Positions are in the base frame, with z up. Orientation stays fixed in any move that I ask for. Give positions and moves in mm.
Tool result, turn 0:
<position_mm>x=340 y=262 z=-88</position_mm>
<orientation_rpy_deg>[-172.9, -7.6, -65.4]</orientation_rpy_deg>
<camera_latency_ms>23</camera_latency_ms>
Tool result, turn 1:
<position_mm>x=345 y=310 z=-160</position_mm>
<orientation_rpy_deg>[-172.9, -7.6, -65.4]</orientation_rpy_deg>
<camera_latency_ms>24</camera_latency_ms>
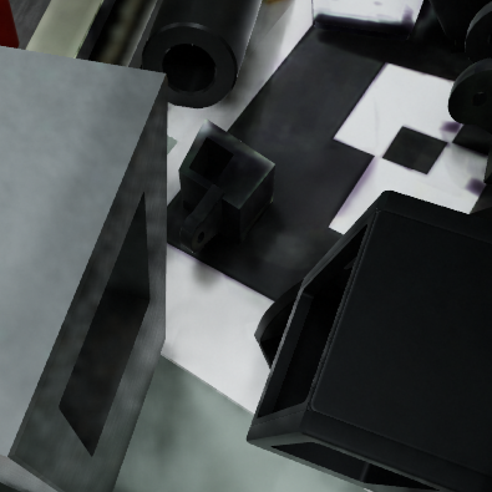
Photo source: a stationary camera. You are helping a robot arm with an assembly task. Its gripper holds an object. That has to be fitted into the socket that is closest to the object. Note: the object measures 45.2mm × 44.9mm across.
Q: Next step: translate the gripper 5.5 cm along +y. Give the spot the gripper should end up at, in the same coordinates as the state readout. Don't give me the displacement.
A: x=345 y=365 z=-160
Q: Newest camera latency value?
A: 24 ms
